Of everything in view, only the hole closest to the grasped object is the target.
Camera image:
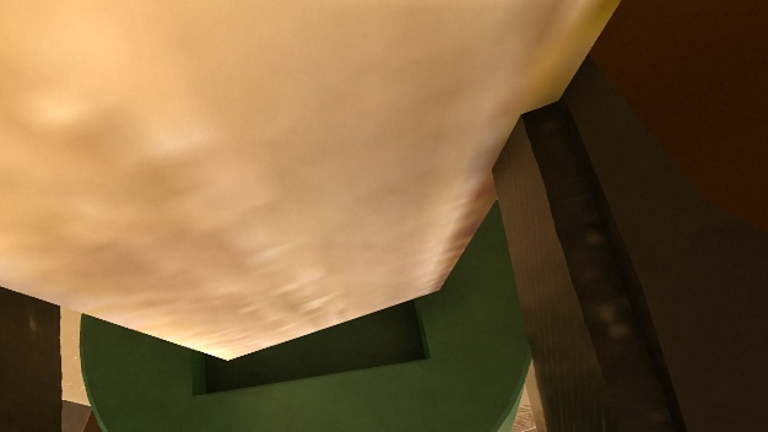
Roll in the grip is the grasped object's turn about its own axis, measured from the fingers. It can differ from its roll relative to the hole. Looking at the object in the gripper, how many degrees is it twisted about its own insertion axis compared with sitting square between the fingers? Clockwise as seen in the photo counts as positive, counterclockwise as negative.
-10°
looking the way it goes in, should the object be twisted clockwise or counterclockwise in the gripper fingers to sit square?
clockwise
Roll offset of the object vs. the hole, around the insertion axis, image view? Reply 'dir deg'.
ccw 9
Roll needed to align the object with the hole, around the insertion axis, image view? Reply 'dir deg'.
cw 9
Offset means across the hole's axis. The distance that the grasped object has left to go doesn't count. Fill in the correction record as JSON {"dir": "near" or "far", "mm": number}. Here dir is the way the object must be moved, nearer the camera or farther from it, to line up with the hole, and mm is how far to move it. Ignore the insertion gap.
{"dir": "near", "mm": 3.1}
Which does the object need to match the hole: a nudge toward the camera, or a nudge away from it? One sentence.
It needs a nudge toward the camera.
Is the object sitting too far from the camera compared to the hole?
Yes
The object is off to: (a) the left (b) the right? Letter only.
b
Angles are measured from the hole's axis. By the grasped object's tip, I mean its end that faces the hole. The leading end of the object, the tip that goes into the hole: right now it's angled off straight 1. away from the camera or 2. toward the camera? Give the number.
1
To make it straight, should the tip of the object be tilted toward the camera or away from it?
The tip should be tilted 21° toward the camera.
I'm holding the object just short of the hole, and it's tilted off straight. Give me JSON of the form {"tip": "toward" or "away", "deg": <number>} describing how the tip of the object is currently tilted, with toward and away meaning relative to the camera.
{"tip": "away", "deg": 21}
